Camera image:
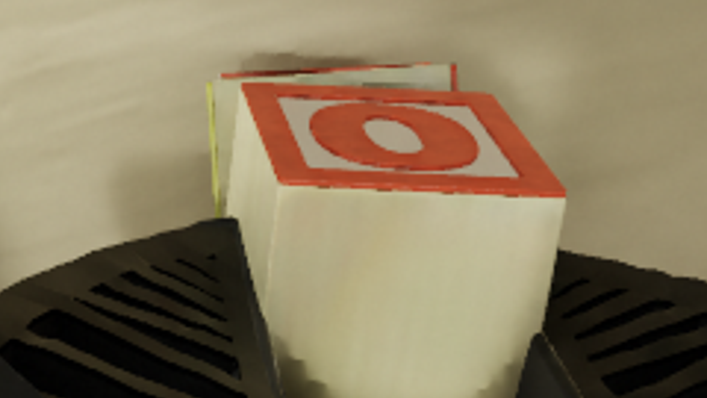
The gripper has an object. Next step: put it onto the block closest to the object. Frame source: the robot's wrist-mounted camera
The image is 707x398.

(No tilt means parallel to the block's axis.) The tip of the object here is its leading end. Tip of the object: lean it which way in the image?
Right

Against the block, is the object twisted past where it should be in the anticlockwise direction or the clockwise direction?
clockwise

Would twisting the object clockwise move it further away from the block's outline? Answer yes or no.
Yes

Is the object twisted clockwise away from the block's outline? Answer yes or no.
Yes

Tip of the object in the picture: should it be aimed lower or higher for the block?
lower

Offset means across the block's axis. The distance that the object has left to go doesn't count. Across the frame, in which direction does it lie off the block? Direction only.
right

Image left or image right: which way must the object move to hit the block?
Image left

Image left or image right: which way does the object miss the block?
Image right

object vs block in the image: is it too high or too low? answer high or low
low
